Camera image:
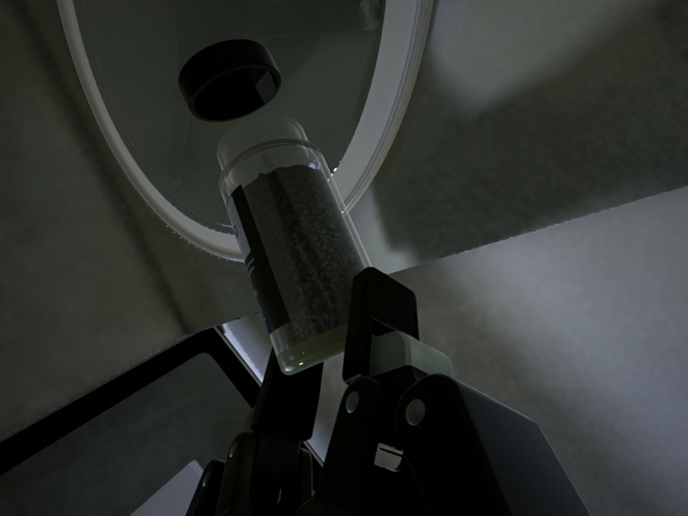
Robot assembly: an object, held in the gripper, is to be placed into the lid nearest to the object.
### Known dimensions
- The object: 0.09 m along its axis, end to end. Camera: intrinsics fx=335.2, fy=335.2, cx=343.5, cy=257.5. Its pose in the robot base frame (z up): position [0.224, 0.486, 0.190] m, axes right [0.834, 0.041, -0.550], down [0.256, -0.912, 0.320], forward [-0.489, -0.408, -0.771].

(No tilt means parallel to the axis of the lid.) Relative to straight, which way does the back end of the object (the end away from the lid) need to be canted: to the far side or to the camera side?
Far side

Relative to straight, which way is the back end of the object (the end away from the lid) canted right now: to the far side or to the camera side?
Camera side

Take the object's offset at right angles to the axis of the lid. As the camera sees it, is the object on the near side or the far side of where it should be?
the near side

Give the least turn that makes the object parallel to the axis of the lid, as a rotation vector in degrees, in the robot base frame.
[12, 8, -10]

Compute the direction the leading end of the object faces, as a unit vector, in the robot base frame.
[-0.67, 0.69, -0.27]

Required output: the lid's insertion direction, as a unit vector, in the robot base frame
[-0.55, 0.83, -0.02]

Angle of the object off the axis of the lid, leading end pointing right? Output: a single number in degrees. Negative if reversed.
3.1

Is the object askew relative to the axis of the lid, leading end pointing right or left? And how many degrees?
3.1° right

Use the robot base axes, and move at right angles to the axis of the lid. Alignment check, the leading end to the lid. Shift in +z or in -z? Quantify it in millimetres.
12 mm -z

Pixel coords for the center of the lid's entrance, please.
(237, 96)

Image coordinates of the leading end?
(262, 147)

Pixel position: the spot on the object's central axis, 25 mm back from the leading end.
(282, 198)

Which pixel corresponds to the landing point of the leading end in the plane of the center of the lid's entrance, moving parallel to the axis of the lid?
(229, 77)
